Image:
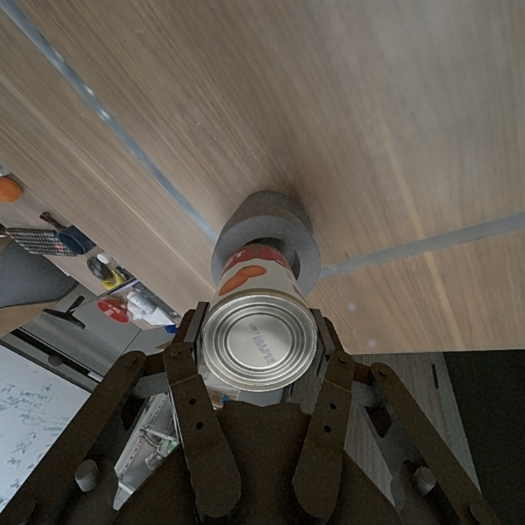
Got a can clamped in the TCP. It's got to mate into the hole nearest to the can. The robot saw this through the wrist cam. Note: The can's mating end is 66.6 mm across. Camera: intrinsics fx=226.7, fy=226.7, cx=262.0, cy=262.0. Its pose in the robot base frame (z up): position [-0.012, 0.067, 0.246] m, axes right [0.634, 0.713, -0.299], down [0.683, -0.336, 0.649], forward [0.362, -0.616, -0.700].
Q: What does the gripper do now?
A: Swing the can's rear end 7 degrees to the far side, pivoting on its leading end. Move the can 9.6 mm right and 3.7 mm to the near side. Then push it straight in.
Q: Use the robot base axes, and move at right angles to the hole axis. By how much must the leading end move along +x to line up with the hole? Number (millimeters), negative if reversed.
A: +2.4
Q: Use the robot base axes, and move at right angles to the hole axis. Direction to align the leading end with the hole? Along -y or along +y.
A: +y
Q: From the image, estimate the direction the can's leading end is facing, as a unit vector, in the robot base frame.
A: [0.10, -0.50, -0.86]
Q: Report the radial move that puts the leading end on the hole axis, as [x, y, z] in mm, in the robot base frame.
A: [2.4, 9.0, -4.5]
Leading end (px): (257, 276)
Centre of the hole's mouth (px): (266, 269)
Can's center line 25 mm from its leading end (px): (257, 287)
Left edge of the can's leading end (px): (223, 279)
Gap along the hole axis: 5.0 mm
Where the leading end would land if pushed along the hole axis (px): (257, 274)
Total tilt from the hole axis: 7 degrees
